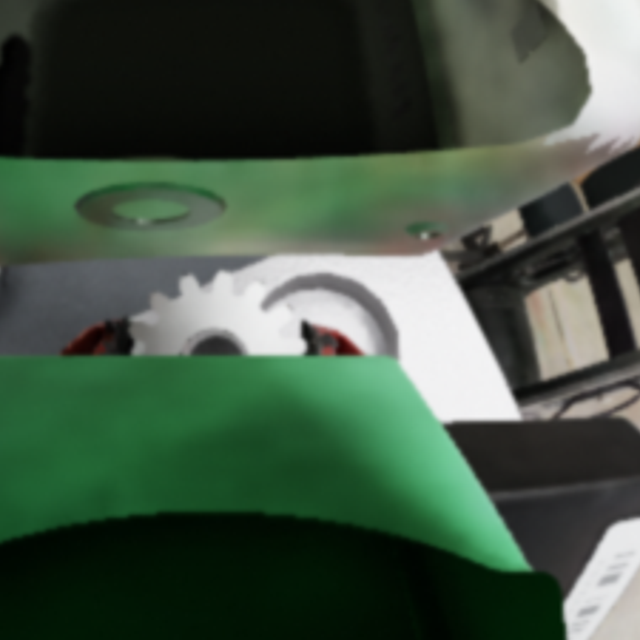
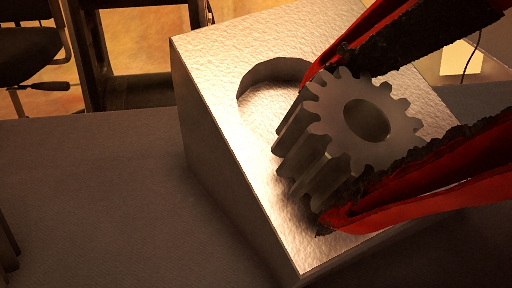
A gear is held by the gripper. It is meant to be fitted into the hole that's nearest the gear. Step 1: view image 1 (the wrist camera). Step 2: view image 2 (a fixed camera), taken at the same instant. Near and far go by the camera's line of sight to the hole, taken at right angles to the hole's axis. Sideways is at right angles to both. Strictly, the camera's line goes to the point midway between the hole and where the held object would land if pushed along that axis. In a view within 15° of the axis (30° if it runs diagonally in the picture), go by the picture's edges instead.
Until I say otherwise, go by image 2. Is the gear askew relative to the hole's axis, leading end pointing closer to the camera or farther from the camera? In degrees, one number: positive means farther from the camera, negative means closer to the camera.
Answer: -8.5
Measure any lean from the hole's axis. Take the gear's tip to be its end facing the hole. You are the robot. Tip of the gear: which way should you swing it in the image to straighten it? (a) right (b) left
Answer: a
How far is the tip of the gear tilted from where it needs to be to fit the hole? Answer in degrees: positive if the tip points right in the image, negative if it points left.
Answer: -8.4°
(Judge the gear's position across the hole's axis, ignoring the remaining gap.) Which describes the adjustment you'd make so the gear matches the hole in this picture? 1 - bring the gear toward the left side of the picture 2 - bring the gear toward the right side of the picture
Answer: 1
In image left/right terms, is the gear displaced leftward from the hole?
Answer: No
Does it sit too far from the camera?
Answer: No.
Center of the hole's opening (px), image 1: [325, 345]
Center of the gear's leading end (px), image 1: [216, 363]
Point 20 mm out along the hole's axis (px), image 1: [335, 327]
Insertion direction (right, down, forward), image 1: [0.08, 0.19, 0.98]
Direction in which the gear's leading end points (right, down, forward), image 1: [0.02, -0.01, 1.00]
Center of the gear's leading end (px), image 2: [328, 162]
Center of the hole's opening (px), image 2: [294, 101]
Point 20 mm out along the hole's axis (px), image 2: [305, 69]
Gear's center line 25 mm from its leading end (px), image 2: [366, 120]
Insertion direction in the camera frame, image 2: [-0.13, 0.49, 0.86]
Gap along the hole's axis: 0.0086 m
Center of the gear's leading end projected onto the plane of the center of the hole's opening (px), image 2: [321, 173]
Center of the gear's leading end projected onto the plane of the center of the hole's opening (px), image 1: [218, 369]
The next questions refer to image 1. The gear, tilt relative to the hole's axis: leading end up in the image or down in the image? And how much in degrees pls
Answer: Up, 11.4°
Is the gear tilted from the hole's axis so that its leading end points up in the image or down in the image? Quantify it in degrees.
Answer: Up, 11.4°
